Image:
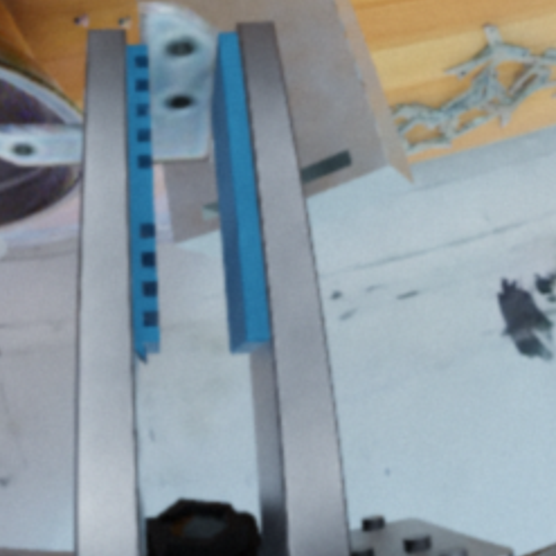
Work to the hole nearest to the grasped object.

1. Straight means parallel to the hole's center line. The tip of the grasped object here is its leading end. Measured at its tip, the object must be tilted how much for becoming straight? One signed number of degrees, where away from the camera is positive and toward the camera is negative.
+13°
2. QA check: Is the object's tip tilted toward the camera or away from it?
The tip is tilted 13° toward the camera.
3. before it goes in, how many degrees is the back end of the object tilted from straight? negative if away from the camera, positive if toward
-13°
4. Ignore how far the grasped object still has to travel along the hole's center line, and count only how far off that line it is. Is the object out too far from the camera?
No
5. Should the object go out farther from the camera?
Yes
